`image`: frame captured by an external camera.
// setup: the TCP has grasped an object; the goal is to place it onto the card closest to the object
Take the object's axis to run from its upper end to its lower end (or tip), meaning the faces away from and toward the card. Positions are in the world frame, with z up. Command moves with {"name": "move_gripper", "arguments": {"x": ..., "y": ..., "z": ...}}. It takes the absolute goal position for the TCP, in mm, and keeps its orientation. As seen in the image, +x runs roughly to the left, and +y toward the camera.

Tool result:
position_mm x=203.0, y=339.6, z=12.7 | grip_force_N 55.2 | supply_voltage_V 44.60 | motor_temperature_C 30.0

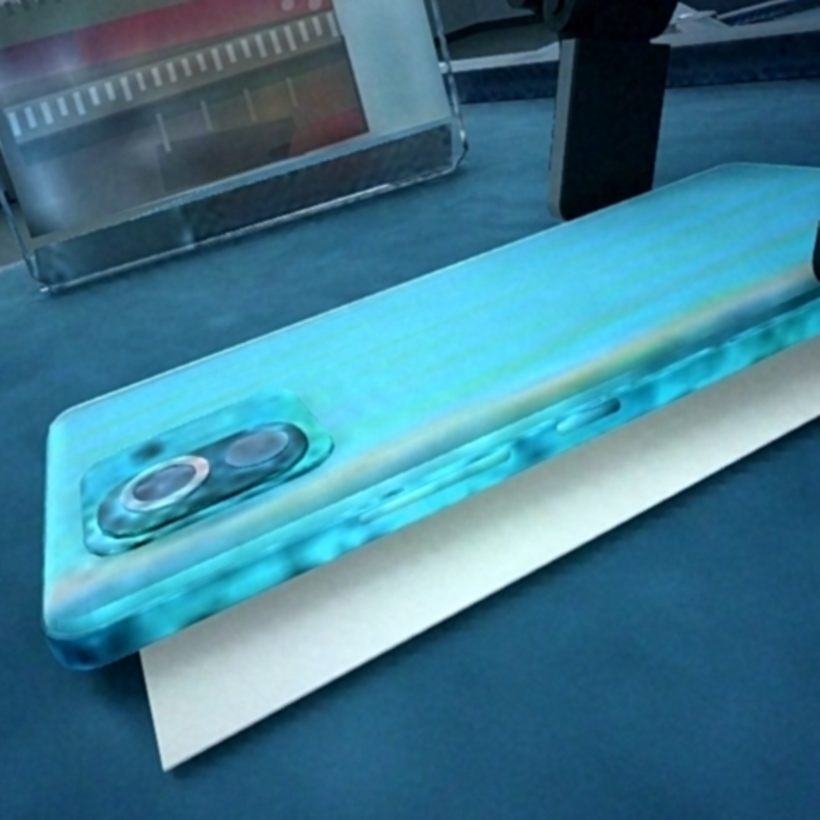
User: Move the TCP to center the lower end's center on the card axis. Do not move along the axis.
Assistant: {"name": "move_gripper", "arguments": {"x": 203.5, "y": 339.1, "z": 12.7}}

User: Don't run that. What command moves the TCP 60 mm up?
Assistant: {"name": "move_gripper", "arguments": {"x": 203.0, "y": 339.6, "z": 72.7}}
